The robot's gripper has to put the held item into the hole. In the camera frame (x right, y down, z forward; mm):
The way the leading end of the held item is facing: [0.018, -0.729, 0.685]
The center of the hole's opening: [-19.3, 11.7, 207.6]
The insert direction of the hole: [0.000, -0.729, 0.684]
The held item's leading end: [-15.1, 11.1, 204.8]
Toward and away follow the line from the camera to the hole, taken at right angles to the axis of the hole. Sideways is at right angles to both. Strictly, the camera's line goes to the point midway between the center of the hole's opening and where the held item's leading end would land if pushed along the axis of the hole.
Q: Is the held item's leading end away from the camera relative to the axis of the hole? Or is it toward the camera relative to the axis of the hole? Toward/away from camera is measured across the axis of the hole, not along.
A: toward

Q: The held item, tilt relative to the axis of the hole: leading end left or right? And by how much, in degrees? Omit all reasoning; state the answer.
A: right, 1 degree

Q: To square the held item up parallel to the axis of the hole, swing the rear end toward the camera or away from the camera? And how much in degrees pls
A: 0 degrees

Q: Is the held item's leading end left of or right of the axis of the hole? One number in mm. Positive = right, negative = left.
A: 4.0
